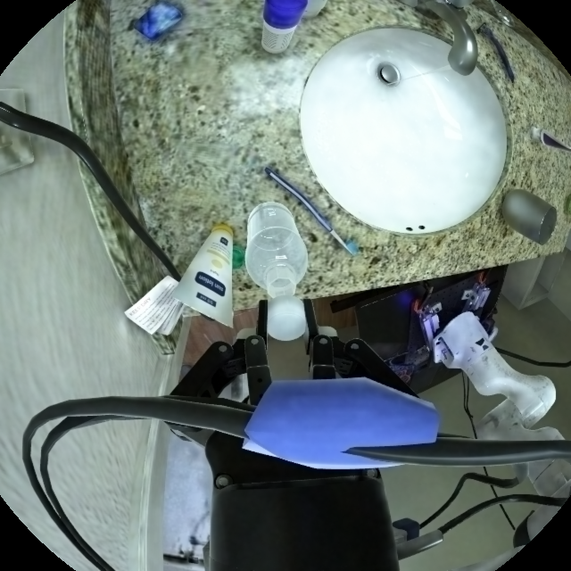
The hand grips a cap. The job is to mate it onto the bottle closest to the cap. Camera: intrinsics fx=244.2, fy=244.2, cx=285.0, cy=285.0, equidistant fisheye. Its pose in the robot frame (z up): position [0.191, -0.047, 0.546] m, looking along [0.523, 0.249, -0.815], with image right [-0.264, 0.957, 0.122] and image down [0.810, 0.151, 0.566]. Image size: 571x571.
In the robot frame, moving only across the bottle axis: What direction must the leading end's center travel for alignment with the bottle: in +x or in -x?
-x
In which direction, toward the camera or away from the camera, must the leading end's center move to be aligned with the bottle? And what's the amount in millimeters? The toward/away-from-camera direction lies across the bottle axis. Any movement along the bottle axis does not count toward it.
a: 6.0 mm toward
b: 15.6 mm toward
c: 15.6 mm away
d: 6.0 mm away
a
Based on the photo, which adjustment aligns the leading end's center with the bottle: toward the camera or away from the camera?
toward
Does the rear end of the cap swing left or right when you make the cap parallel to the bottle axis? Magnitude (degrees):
5° right
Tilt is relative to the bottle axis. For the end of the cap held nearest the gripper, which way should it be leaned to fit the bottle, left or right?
right
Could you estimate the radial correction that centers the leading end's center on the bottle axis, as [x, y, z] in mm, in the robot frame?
[-5.6, -2.2, 0.0]
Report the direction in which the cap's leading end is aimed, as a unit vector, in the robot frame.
[-0.04, 0.08, -1.00]
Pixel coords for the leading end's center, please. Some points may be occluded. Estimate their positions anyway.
[285, 310]
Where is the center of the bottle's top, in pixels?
[281, 289]
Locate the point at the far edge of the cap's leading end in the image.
[288, 323]
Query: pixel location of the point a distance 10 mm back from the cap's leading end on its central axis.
[286, 319]
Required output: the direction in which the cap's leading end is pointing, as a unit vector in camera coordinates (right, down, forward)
[-0.04, -0.59, 0.81]
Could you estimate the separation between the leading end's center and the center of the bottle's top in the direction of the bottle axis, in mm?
18.4
